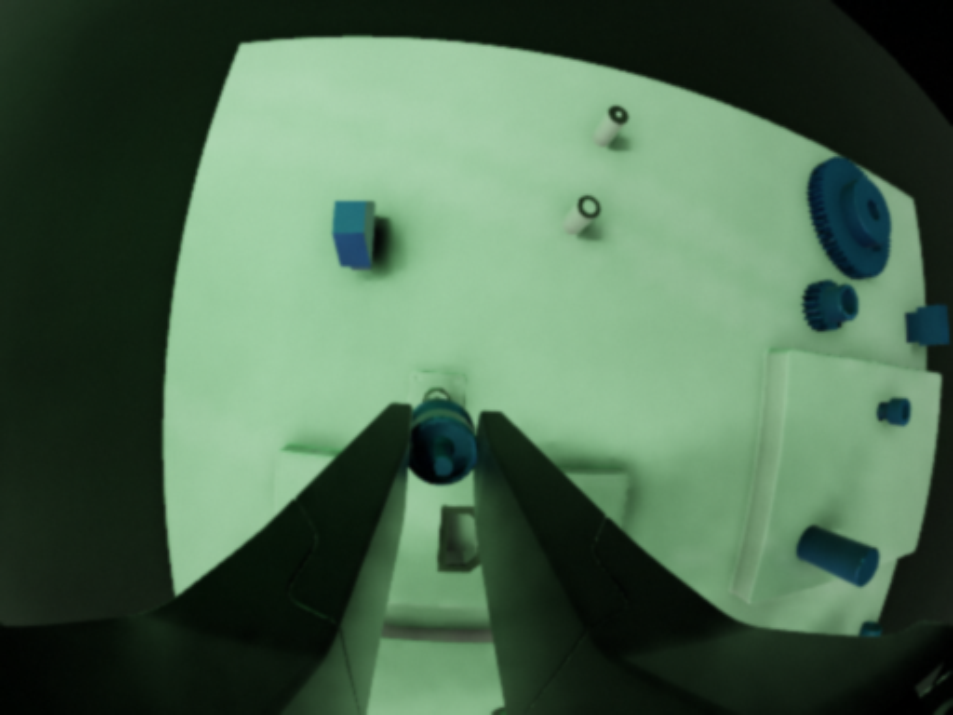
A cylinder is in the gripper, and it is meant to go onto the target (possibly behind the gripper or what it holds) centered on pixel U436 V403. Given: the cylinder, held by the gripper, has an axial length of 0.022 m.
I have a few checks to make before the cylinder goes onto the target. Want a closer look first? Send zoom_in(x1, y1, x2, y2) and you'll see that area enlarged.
zoom_in(320, 370, 510, 560)
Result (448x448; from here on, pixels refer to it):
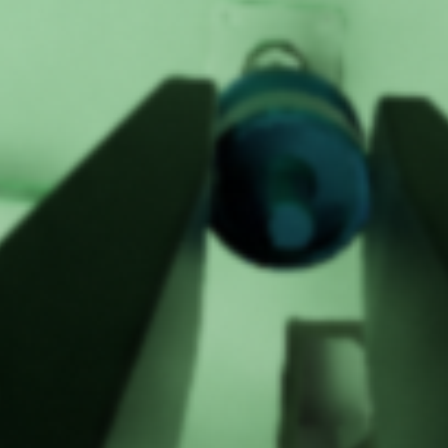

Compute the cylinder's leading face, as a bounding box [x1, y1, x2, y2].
[201, 63, 362, 216]

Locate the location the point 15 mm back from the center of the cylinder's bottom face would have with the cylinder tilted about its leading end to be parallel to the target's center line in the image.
x=283, y=169

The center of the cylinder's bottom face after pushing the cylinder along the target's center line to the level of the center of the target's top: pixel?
x=279, y=103

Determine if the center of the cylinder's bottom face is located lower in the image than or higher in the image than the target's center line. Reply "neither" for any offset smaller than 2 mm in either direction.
lower

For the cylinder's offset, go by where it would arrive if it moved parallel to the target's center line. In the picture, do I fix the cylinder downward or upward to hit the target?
Fix it upward in the picture.

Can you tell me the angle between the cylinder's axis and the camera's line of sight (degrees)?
15 degrees

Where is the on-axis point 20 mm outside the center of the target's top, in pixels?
x=276, y=93

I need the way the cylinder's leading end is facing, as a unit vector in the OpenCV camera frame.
[-0.10, -0.11, 0.99]

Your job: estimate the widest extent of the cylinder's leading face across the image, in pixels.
162 px

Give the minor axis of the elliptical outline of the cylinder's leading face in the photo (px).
152 px

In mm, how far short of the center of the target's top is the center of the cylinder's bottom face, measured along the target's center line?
Hard to tell from nearly end-on: probably 26 to 39 mm. A look from the side would settle it.

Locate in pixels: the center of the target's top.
x=275, y=78

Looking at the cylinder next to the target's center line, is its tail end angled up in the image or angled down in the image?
down

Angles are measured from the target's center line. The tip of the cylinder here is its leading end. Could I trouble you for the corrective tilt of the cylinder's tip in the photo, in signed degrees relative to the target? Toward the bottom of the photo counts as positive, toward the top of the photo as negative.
+7°

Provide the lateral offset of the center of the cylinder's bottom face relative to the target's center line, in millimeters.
3 mm
